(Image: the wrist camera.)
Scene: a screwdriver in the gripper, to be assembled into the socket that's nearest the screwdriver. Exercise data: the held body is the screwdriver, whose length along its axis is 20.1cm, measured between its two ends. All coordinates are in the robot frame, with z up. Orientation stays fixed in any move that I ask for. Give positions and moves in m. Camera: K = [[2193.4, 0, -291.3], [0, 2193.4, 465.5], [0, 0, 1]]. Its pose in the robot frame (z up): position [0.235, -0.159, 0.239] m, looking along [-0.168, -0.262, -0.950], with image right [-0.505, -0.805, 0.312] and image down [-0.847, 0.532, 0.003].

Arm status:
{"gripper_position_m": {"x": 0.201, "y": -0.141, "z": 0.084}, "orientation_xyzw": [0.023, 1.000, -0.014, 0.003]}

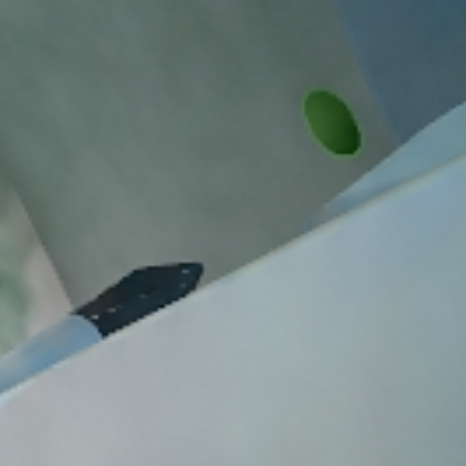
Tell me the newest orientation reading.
[0.023, 1.000, -0.014, 0.003]

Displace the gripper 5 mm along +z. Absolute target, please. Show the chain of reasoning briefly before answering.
Now at {"x": 0.201, "y": -0.141, "z": 0.084}
Move by {"x": 0.000, "y": 0.000, "z": 0.005}
x: 0.201 + 0.000 = 0.201
y: -0.141 + 0.000 = -0.141
z: 0.084 + 0.005 = 0.089
So: {"x": 0.201, "y": -0.141, "z": 0.089}
